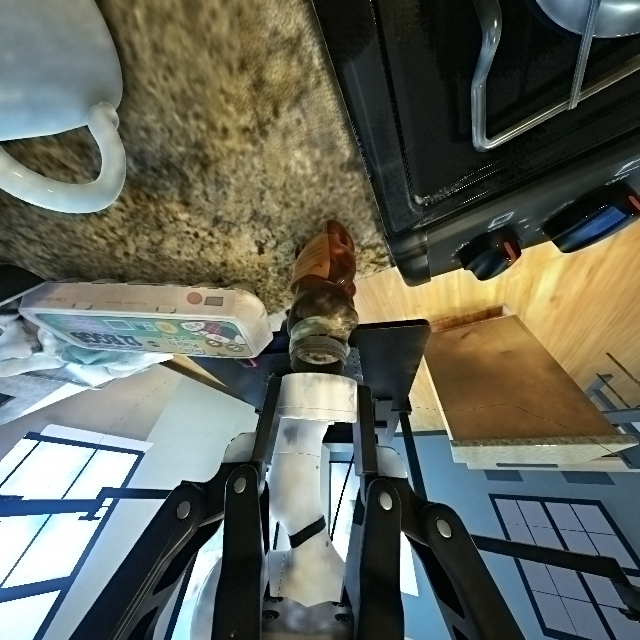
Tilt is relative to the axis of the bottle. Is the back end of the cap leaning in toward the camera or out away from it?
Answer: away
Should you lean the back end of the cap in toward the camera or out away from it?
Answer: toward
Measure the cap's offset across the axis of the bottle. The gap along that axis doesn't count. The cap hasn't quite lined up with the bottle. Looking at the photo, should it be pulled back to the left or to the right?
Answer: It should be pulled back to the left.
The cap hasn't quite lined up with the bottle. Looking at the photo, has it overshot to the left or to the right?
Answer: It has overshot to the right.
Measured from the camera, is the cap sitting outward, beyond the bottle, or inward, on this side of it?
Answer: Inward
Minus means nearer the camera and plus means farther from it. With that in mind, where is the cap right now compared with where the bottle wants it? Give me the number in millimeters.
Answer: -3.1 mm
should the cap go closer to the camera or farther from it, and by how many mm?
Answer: farther from the camera, 3.1 mm
